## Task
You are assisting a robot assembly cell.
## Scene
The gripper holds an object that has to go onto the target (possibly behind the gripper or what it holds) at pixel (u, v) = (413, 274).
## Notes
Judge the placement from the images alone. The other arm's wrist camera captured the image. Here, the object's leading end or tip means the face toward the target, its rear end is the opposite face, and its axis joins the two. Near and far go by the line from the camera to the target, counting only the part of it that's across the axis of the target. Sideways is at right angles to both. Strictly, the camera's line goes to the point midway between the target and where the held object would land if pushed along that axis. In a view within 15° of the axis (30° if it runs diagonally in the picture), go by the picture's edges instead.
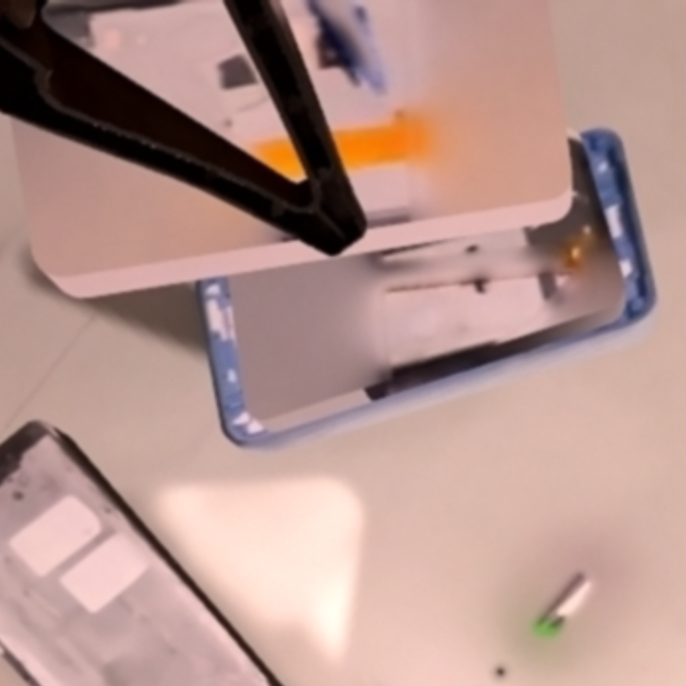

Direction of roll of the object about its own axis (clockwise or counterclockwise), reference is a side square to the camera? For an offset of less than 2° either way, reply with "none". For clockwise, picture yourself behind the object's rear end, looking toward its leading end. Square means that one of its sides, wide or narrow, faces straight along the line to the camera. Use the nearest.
clockwise
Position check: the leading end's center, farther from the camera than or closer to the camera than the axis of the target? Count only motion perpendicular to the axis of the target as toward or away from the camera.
farther
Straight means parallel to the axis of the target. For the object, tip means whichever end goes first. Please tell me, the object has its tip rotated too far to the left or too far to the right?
Too far to the left.
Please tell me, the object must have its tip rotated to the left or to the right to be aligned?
To the right.
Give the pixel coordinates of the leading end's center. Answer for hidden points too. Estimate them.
(310, 131)
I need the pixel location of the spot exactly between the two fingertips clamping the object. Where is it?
(319, 104)
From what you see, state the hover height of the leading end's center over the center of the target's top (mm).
41.7
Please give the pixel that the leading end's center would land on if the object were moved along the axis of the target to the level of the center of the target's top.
(378, 270)
